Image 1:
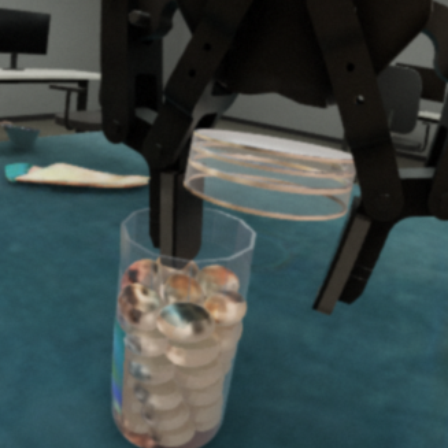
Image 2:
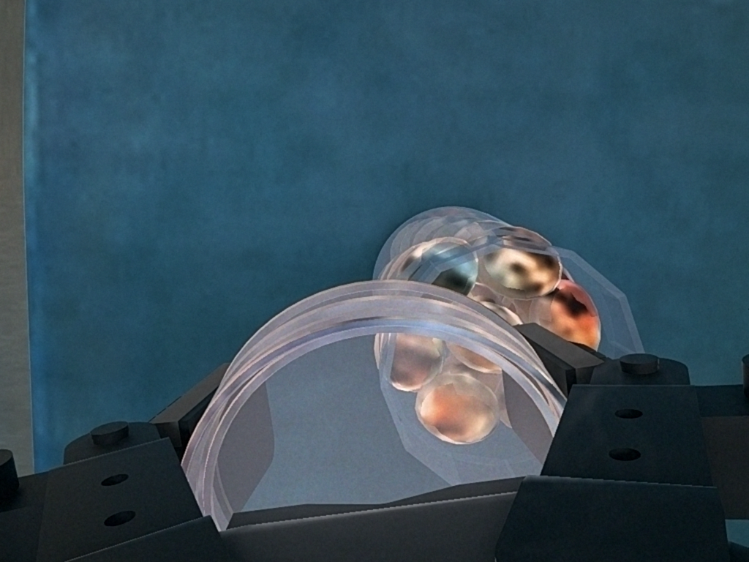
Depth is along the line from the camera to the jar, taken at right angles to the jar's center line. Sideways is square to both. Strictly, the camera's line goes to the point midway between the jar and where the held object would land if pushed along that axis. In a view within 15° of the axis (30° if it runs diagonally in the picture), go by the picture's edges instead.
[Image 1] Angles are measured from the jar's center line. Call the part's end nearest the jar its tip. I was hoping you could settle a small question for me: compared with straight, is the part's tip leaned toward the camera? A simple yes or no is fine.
Yes

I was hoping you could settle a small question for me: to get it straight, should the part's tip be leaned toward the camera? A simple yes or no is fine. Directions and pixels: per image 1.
No

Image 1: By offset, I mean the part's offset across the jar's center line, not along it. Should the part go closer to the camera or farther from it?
Farther

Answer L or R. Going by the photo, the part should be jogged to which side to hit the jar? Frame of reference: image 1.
L

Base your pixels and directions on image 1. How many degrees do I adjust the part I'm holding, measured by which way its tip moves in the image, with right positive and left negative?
2.1°

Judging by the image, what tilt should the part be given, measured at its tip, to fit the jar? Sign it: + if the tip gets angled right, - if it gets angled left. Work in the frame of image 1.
2.1°

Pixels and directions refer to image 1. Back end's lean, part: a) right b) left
a
